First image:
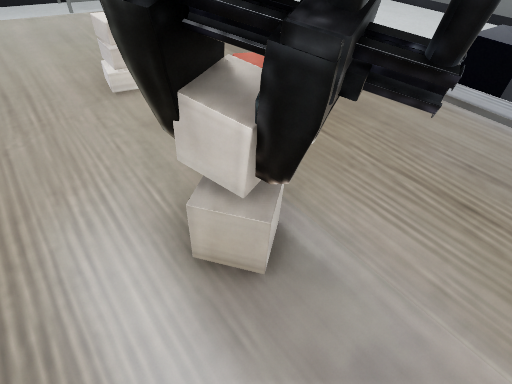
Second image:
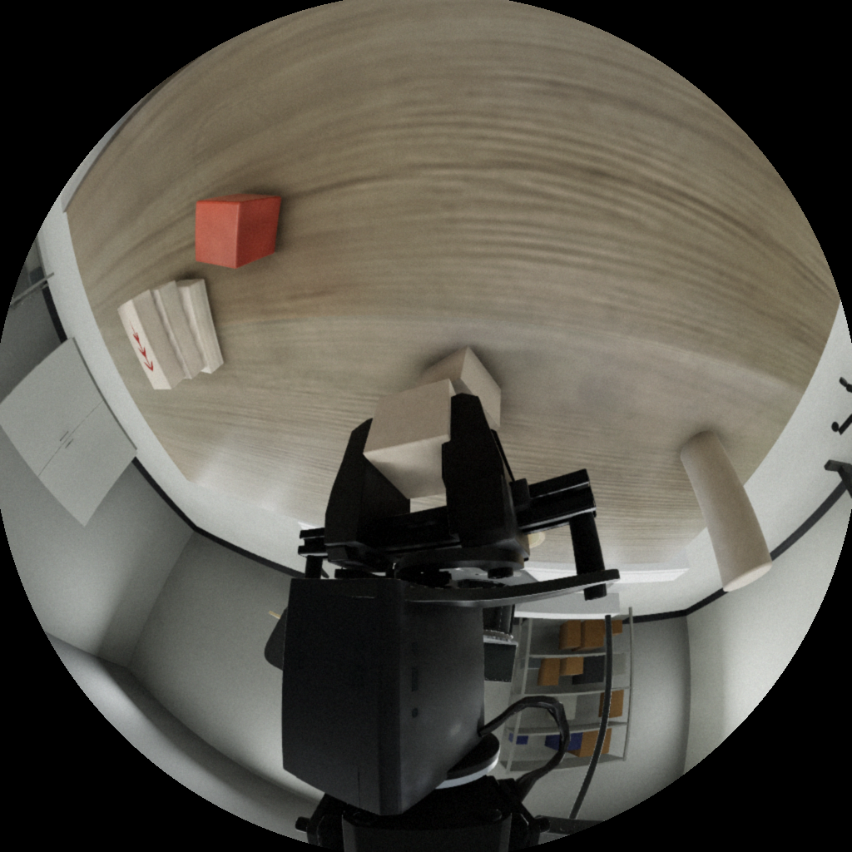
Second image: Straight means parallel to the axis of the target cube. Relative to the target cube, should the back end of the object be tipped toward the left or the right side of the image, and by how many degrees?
Toward the left side, 8 degrees
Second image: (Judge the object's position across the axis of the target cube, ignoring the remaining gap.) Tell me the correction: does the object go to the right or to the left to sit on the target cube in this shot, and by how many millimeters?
To the right, 10 millimeters
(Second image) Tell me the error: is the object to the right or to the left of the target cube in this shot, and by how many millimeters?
To the left, 10 millimeters
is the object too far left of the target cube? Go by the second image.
yes
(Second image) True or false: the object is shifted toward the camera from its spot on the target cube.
True
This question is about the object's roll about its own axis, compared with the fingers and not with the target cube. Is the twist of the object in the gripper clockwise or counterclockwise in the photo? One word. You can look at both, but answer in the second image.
clockwise
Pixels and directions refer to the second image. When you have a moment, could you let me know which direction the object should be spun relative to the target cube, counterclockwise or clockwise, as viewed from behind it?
Counterclockwise
